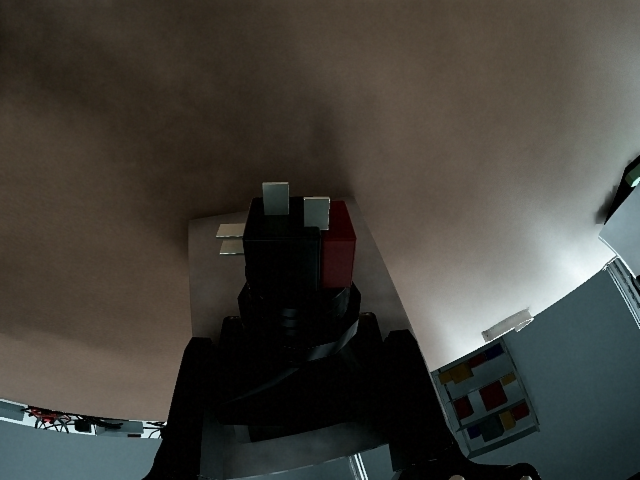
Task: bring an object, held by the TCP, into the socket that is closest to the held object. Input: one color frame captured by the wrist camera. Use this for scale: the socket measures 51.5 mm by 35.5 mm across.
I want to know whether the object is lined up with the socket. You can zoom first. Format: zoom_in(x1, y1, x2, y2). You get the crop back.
zoom_in(80, 90, 470, 480)
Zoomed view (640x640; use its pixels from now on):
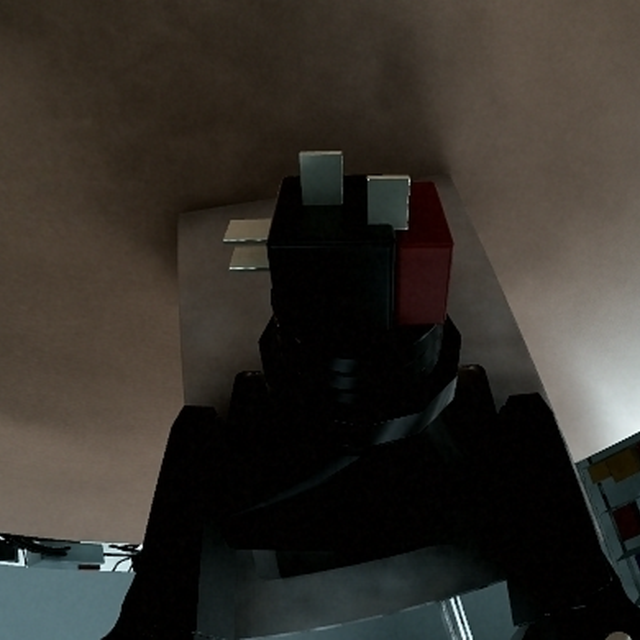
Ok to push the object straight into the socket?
Not yet. Tilt the object's back end 3° right and 18° down in the image, pivoting on its leading end. Turn it 11° counterclockwise, as seen from its back end. Then slide it straight in.
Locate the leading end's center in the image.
(364, 470)
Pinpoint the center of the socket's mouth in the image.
(363, 477)
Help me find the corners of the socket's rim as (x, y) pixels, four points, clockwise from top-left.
(230, 421), (454, 377), (504, 523), (258, 582)
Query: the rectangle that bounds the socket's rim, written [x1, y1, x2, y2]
[230, 377, 504, 582]
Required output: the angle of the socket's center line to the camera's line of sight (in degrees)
12°
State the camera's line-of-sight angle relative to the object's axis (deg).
31°
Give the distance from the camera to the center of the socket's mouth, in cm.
11.0 cm
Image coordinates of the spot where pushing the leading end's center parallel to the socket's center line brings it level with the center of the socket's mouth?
(363, 479)
